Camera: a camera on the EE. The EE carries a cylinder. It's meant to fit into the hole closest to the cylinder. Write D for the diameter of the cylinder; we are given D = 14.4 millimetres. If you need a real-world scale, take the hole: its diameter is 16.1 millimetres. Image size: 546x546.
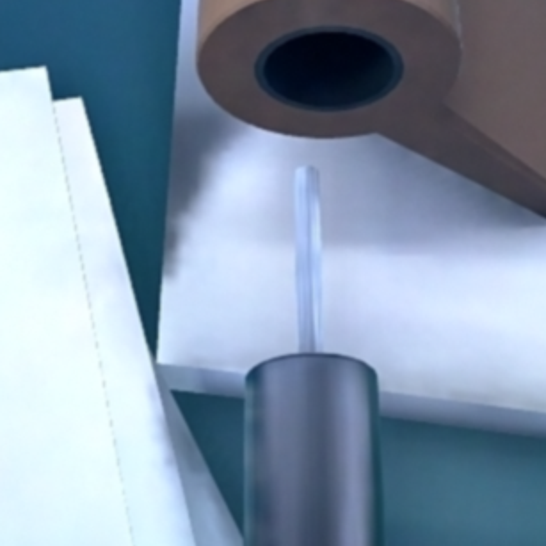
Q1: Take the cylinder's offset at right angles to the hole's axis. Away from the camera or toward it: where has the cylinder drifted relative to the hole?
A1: Away from it
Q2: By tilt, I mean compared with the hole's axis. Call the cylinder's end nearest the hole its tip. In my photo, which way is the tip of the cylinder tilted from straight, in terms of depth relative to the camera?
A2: Away from the camera
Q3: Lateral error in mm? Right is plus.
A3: -3.0 mm
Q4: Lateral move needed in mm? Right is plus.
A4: 3.0 mm
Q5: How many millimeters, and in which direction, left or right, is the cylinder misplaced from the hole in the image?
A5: 3.0 mm, left
